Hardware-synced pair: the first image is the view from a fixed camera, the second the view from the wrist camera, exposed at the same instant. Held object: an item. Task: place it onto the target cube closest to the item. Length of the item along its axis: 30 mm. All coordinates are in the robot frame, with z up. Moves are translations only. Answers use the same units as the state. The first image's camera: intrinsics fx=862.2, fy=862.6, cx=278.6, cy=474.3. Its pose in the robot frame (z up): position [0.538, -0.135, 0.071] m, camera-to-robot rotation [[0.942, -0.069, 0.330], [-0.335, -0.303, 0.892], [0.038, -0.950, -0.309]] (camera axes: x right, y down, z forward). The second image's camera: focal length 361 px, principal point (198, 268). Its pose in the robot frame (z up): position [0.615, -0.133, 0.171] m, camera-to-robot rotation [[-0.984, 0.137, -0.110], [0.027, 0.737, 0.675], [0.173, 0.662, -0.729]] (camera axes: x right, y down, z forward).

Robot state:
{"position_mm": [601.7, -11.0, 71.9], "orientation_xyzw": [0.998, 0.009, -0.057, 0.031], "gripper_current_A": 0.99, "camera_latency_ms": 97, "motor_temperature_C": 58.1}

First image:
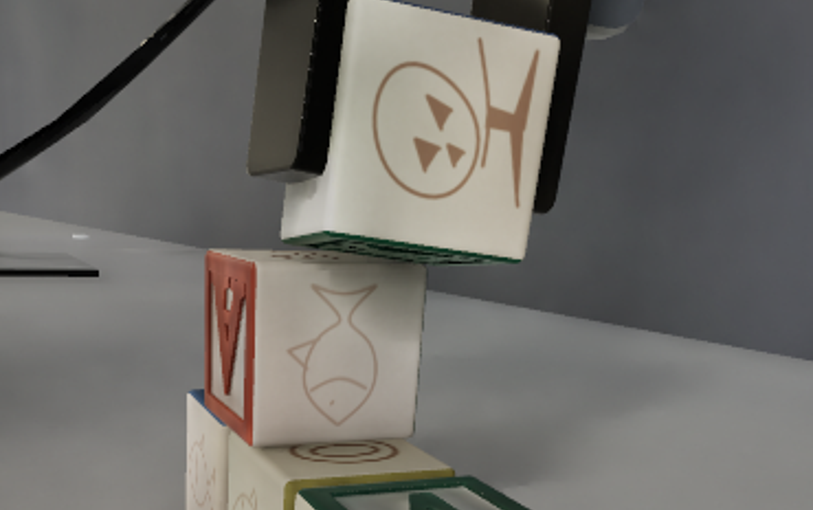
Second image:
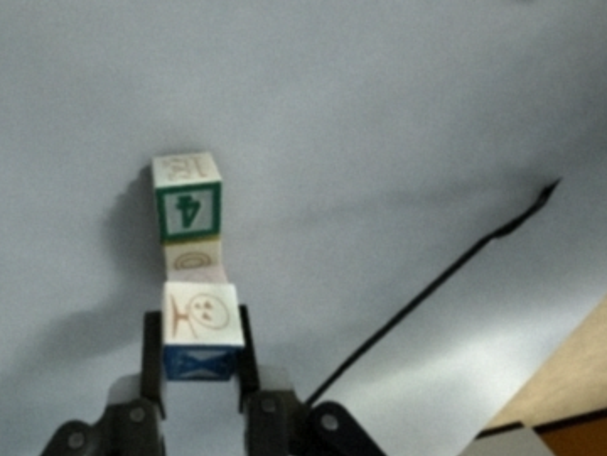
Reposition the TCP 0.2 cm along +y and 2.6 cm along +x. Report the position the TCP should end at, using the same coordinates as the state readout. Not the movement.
[627.7, -9.0, 71.9]
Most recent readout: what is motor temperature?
58.1 C
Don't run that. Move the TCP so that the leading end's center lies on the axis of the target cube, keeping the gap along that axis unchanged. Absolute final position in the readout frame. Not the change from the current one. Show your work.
Now at [601.7, -11.0, 71.9]
Move by [-4.1, -0.2, 0.0]
x: 601.7 - 4.1 = 597.6
y: -11.0 - 0.2 = -11.2
z: 71.9 + 0.0 = 71.9
Final answer: [597.6, -11.2, 71.9]
